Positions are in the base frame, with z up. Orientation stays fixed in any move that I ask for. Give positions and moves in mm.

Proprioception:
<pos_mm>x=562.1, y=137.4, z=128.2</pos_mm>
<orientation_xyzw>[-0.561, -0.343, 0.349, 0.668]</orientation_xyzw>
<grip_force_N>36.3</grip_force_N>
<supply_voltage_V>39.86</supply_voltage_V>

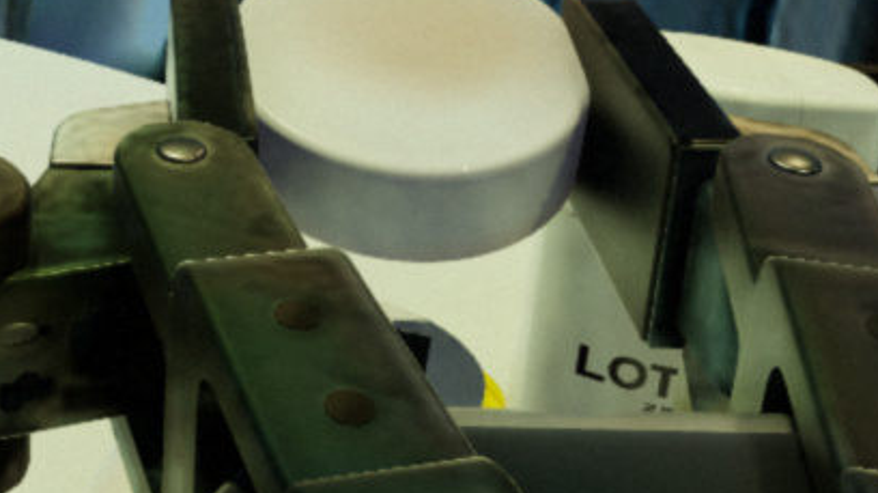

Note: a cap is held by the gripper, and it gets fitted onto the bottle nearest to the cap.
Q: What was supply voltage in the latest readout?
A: 39.86 V
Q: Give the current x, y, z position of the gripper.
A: x=562.1, y=137.4, z=128.2
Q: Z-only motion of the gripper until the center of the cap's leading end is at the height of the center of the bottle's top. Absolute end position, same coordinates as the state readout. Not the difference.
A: x=562.1, y=137.4, z=100.5
